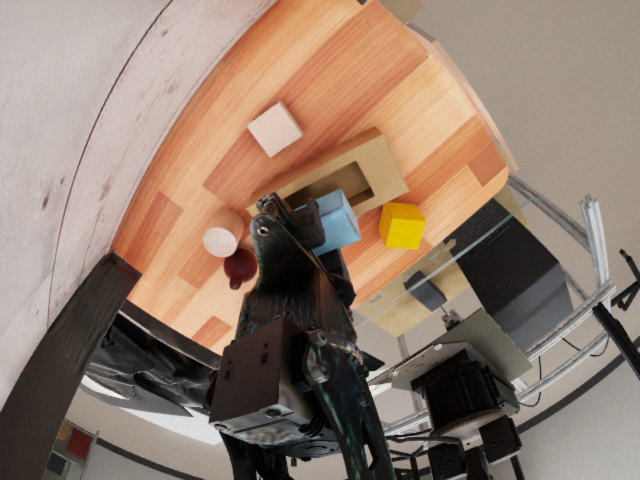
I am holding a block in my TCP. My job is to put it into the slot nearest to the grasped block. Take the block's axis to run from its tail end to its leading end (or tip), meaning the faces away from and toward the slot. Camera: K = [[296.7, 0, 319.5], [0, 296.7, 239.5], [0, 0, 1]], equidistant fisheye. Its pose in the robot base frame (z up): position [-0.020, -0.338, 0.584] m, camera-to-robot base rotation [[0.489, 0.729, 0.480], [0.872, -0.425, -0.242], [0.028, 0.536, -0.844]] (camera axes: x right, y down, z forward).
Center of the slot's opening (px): (326, 198)
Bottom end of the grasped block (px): (311, 220)
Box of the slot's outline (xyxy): [278, 159, 375, 233]
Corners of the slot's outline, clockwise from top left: (278, 201), (356, 159), (375, 196), (300, 233)
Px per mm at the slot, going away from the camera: 1.3
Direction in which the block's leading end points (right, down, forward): [0.00, -0.55, 0.84]
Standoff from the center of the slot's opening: 4.5 mm
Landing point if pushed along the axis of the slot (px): (311, 217)
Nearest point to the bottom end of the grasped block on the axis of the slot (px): (327, 201)
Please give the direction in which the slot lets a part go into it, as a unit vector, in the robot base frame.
[0.00, 0.00, -1.00]
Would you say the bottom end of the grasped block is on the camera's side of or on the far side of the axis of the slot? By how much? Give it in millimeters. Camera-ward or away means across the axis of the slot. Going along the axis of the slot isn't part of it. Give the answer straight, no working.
Far side, 14.9 mm
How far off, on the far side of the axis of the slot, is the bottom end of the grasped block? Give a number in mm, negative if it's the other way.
14.9
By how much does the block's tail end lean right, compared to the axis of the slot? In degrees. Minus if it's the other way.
-1.5
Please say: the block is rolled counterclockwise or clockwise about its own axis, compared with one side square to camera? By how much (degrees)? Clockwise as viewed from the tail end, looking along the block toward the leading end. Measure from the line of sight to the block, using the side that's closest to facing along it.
Counterclockwise, 29.8°
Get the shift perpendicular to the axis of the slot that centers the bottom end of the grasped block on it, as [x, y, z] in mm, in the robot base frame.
[-8.1, 17.2, 0.0]
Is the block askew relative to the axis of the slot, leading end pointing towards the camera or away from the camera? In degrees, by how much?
Towards, 0.7°
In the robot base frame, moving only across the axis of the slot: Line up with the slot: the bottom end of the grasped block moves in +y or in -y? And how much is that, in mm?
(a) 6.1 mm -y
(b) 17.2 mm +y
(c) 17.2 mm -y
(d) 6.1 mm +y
b
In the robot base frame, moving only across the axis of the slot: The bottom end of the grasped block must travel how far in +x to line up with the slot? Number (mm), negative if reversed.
-8.1
